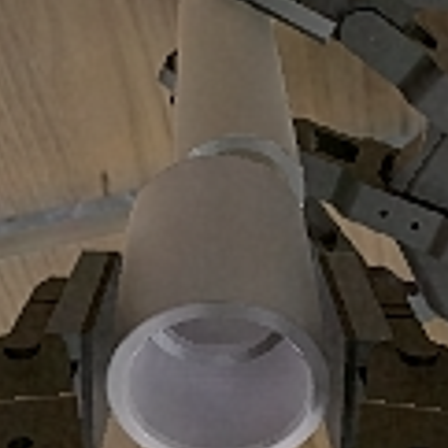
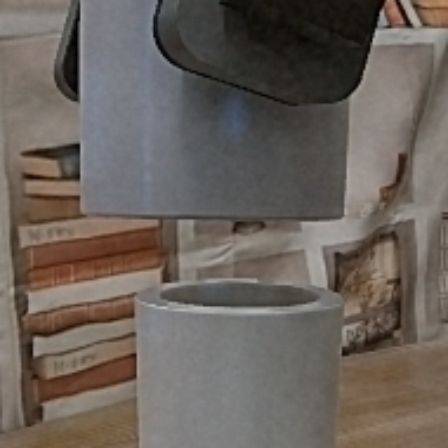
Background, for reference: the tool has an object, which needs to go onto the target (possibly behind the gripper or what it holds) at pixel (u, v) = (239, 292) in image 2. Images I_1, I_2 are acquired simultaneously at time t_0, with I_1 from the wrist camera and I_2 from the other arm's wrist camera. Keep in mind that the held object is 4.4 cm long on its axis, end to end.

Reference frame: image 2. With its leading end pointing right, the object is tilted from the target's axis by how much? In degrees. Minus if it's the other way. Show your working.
Leading end at (212, 213)
10 mm back along its center line: (214, 138)
If it were straight, that would be at (212, 138)
The difference has a component of 1.8 px right
At about 7.89 px/mm, that's 1.8 / 7.89 = 0.2 mm
Its tail end leans asin(0.2 / 10) = 1° that way, so its leading end points left
=> -1

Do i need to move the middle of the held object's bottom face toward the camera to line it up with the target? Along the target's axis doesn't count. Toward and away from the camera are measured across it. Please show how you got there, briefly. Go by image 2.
Image 2: leading end at (212, 213), target at (239, 292)
Image 1: leading end at (216, 230), target at (237, 194)
Let g be the gap along the axis, d the offset away from image 2's camera, and s the offset to the right in image 2
s ≈ -3.4 mm
In image 2 it looks 10.6 mm out along the axis: 0.99 g + 0.16 d = 10.6
In image 1 it looks -4.6 mm across the axis (right is positive): -0.87 d + 0.5 s = -4.6
Solving: g = 10.2 mm, d = 3.3 mm
=> Yes
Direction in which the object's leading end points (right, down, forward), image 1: [0.05, -0.49, 0.87]
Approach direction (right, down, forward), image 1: [0.03, -0.51, 0.86]
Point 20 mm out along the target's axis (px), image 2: (239, 139)
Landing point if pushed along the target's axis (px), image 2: (212, 288)
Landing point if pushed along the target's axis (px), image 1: (215, 201)

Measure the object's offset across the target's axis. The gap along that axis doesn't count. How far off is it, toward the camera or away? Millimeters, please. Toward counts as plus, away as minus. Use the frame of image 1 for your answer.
-1.4 mm

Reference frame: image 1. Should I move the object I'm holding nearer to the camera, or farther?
I should move it nearer.

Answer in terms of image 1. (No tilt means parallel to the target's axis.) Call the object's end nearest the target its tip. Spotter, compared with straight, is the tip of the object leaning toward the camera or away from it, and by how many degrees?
Away from the camera, 2°

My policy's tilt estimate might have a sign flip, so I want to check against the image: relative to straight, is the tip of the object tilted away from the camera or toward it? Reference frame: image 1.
The tip is tilted away from the camera.
